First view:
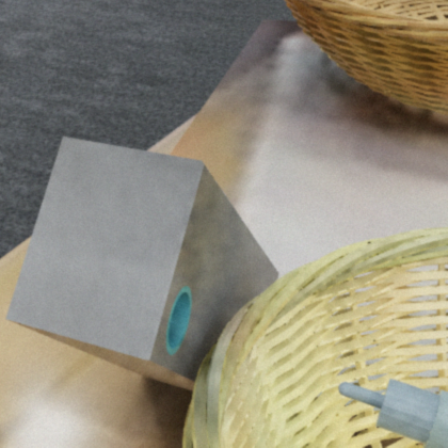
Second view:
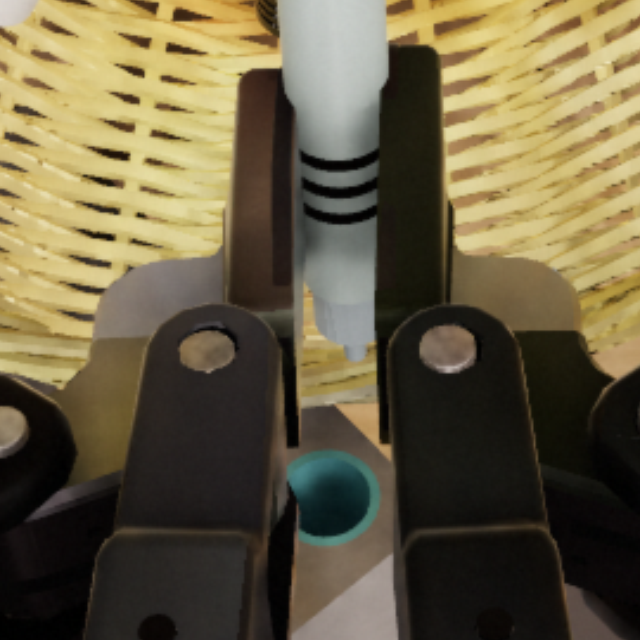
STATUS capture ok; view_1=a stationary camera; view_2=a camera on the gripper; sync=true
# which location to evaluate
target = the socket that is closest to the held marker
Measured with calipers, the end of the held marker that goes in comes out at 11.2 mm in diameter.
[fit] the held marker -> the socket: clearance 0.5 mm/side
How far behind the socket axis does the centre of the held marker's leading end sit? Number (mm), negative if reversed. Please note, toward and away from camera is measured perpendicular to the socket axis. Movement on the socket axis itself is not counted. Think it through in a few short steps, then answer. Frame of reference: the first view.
The first view: leading end at [338, 386], socket at [179, 320]
The second view: leading end at [355, 358], socket at [326, 497]
Let g be the gap along the axis, d the offset away from the first view's camera, and s the offset downward in the first view
s ≈ 4.4 mm
In the first view it looks 31.6 mm out along the axis: 0.96 g + 0.28 d = 31.6
In the second view it looks 5.3 mm across the axis (right is positive): -0.64 d + 0.77 s = 5.3
Solving: g = 33.8 mm, d = -3.0 mm
=> -3.0
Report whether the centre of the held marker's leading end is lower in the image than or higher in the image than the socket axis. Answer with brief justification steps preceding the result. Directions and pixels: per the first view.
Leading end at [338, 386], socket at [179, 320]
Gap along the axis ≈ 33.8 mm
Pushed straight in, it lands at [170, 339]
Its miss has a component of 21.2 px toward the bottom of the picture
Scale that way ≈ 4.84 px/mm
Offset = 21.2 / 4.84 = 4.4 mm
=> lower
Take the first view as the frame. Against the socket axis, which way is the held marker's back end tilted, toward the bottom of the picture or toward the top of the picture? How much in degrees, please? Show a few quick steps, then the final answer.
Leading end at [338, 386]
10 mm back along its center line: [393, 405]
If it were straight, that would be at [394, 401]
The difference has a component of 4.1 px toward the bottom of the picture
At about 5.49 px/mm, that's 4.1 / 5.49 = 0.7 mm
Its back end leans asin(0.7 / 10) = 4° that way, so its leading end points toward the top of the picture
=> 4° down
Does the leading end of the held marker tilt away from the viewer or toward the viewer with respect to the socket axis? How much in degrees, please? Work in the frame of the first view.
5° toward
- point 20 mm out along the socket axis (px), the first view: [274, 345]
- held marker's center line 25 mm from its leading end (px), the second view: [346, 218]
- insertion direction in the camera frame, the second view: [0.03, 0.63, 0.78]
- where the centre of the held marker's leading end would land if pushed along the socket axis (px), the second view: [364, 489]
